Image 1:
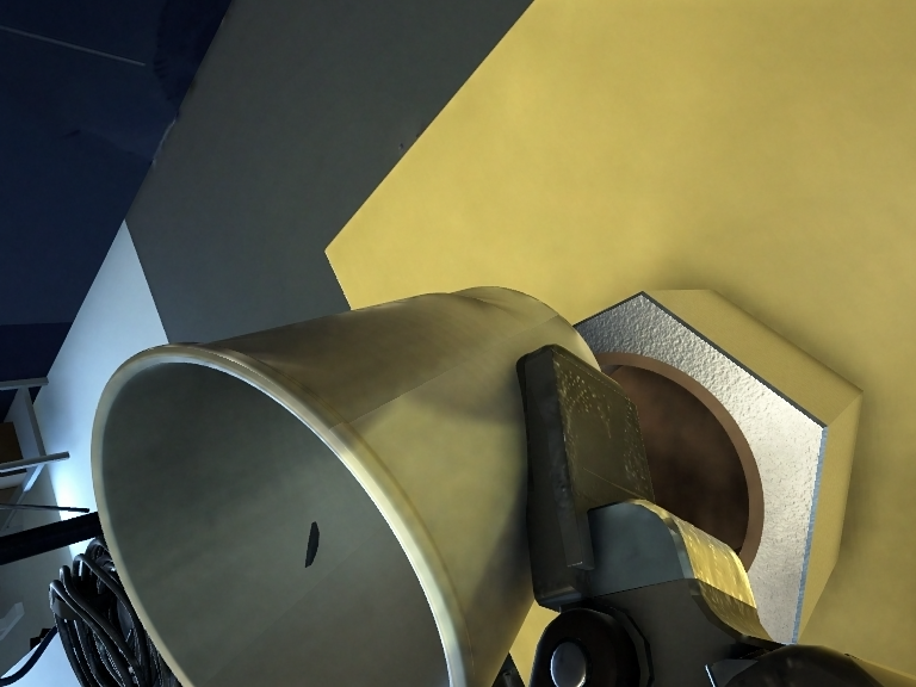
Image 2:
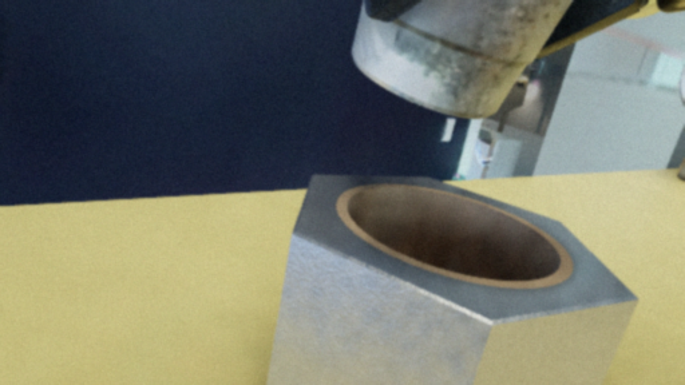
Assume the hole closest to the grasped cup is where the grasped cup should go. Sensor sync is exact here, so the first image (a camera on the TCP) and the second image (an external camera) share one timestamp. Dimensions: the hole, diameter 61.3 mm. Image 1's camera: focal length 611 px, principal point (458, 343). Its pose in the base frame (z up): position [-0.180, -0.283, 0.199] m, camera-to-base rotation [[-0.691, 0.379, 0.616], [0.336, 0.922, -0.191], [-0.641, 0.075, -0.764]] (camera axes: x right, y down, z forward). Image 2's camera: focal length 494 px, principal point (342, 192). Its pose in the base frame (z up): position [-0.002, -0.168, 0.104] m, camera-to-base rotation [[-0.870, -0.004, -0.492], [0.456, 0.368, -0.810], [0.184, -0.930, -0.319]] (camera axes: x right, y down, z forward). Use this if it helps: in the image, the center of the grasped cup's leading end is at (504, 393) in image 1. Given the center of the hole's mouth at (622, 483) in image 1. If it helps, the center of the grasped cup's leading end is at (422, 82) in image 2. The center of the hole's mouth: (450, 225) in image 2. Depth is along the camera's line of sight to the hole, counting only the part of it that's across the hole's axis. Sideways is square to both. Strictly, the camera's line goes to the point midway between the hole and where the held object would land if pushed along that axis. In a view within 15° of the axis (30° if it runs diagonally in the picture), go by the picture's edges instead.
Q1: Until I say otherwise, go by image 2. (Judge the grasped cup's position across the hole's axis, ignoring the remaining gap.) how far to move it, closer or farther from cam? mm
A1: closer, 22.9 mm
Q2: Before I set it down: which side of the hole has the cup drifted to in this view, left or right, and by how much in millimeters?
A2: Left, 18.5 millimeters
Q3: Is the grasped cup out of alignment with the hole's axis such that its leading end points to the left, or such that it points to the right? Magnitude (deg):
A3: 11° left
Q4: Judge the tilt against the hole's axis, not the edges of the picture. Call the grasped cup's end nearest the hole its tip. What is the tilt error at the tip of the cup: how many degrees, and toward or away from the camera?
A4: 10° away from the camera
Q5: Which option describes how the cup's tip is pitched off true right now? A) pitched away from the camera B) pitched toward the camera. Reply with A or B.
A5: A
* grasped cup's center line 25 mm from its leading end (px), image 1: (444, 441)
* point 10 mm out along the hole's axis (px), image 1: (605, 493)
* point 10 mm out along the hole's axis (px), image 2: (459, 193)
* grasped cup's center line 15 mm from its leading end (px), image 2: (442, 36)
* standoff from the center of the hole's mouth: 35.6 mm
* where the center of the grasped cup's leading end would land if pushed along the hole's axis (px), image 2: (397, 188)
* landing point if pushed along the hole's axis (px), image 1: (583, 374)
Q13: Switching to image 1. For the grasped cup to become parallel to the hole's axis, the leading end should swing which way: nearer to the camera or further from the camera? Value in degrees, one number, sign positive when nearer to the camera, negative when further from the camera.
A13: 1
